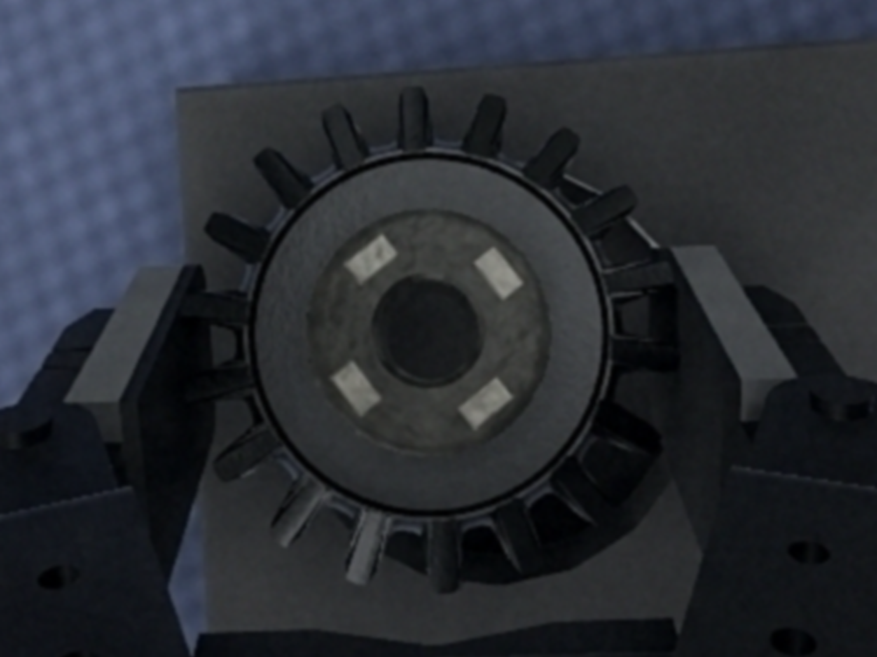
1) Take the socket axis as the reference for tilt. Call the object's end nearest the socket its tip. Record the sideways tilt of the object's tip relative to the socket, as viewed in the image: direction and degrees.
Left, 3°

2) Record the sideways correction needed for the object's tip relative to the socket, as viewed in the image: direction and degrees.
Right, 3°

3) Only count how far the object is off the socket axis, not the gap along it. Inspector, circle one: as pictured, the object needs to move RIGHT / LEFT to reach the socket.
Right

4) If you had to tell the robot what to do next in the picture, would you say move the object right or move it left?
I'd say move it right.

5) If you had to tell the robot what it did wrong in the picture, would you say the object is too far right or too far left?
I'd say it's too far left.

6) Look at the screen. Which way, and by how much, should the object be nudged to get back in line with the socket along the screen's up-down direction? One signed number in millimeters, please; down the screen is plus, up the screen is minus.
+5.4 mm

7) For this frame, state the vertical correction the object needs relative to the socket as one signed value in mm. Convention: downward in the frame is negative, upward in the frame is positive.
-5.4 mm

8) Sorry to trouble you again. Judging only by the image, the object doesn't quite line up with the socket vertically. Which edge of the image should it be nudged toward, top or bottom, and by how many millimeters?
Bottom, 5.4 mm

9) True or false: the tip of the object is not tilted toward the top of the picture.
True
